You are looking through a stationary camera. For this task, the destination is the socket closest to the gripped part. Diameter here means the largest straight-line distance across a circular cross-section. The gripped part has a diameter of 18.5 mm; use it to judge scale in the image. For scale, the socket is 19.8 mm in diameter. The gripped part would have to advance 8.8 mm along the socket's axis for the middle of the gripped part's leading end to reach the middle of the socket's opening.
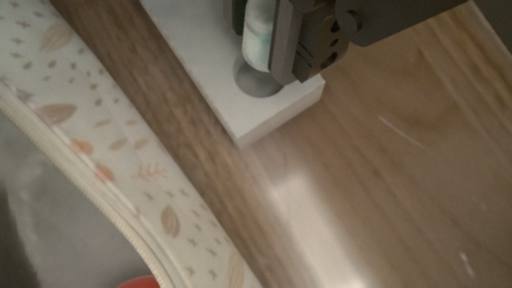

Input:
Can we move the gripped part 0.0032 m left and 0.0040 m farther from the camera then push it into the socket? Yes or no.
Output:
No. That move goes the wrong way. Tilt the gripped part's tail end 3° left and 16° closer to the camera, pivoting on its lower end. Shift the gripped part 0.0032 m left and 0.0040 m closer to the camera. Then guide it straight in.
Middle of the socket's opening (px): [260, 70]
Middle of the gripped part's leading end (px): [270, 49]
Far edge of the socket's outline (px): [260, 43]
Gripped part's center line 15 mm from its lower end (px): [272, 18]
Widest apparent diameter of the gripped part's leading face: 56 px
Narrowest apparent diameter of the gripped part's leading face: 44 px
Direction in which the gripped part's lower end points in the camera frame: [-0.02, 0.47, 0.88]
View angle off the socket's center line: 20°
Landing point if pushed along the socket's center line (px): [270, 59]
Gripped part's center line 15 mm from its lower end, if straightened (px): [270, 29]
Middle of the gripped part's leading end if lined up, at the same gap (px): [260, 61]
